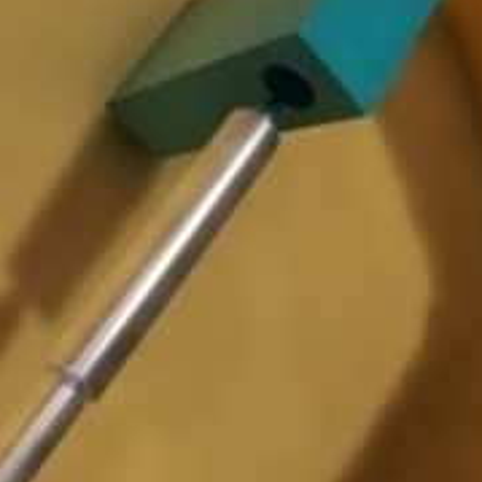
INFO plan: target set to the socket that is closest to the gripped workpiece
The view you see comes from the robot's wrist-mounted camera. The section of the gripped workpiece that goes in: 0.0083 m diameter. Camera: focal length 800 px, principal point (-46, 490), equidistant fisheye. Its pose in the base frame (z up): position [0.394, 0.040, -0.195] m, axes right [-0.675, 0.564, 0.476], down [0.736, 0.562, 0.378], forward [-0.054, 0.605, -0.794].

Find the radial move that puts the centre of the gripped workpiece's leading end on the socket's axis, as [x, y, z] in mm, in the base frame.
[0.0, 0.1, 0.4]
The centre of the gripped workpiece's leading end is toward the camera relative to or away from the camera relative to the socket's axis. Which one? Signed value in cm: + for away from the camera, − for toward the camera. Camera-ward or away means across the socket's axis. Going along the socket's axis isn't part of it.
0.0
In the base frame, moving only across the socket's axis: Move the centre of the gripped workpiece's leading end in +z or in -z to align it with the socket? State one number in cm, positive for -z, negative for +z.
0.0
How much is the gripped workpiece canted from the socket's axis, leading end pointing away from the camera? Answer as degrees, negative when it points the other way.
7
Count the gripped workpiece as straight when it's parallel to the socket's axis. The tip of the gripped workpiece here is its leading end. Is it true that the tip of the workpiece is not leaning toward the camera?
Yes
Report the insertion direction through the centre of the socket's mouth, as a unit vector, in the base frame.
[-0.99, -0.15, 0.00]
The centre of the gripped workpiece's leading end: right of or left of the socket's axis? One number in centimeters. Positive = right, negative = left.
0.0
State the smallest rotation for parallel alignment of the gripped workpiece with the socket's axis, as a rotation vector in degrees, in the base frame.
[-1, 4, 5]
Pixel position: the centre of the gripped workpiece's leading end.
(275, 101)
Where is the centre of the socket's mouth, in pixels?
(288, 87)
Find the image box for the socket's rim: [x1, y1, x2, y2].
[261, 64, 315, 109]
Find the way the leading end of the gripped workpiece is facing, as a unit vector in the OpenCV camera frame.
[0.60, -0.80, 0.08]
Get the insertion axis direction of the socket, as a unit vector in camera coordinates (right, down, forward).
[0.58, -0.81, -0.04]
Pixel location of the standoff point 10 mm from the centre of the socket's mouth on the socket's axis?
(257, 131)
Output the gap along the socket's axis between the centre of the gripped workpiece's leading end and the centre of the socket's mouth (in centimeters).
0.3 cm
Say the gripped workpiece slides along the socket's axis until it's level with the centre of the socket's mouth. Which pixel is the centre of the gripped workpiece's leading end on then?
(285, 86)
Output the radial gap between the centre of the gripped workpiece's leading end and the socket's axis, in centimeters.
0.0 cm
